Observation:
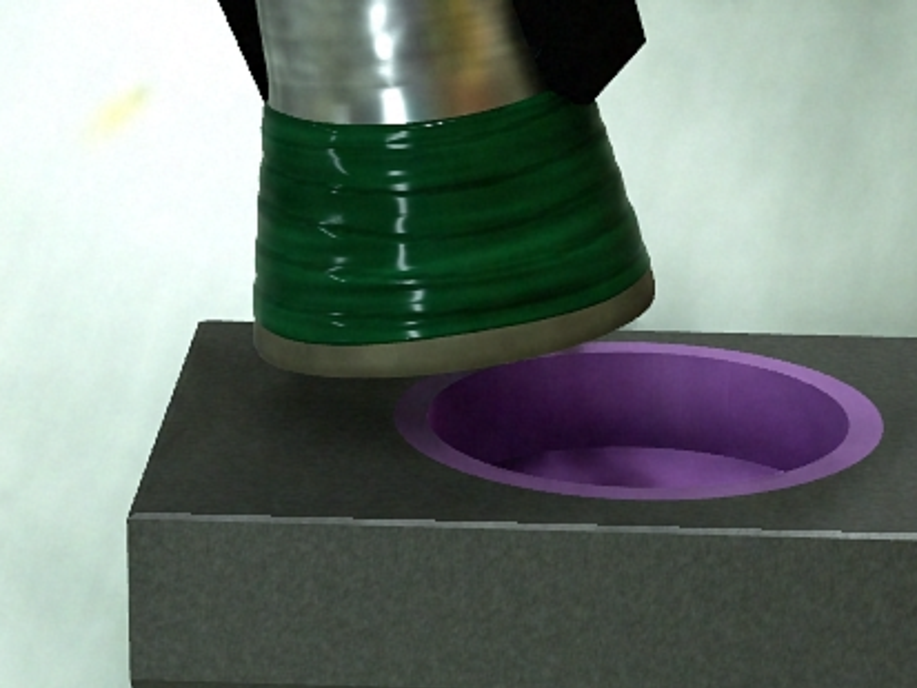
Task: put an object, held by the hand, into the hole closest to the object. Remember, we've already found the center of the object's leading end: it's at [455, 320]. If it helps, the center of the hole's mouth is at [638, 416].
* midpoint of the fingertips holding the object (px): [450, 71]
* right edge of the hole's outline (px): [850, 420]
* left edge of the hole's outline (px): [427, 412]
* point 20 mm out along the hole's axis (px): [642, 281]
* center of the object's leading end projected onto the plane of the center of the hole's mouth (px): [454, 403]
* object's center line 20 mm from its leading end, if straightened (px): [457, 184]

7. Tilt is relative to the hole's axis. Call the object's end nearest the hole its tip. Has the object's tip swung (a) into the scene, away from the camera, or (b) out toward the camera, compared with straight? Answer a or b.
b

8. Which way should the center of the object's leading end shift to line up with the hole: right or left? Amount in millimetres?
right, 26.2 mm

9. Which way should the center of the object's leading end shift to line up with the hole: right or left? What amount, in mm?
right, 26.2 mm

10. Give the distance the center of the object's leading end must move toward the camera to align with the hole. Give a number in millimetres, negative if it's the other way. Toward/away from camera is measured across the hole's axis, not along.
+4.4

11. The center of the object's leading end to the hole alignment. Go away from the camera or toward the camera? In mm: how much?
toward, 4.4 mm
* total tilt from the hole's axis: 9°
